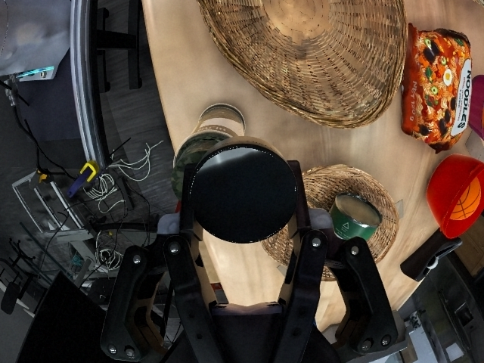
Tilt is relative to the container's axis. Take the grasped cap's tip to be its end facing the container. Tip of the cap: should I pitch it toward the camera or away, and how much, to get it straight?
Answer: Toward, 9°
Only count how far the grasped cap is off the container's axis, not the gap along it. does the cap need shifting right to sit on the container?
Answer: no
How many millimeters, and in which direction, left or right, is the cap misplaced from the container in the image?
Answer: 19 mm, right
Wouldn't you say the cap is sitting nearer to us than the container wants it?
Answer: Yes
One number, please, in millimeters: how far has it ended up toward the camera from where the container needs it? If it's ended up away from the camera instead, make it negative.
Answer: +7 mm
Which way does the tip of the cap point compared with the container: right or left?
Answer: Right
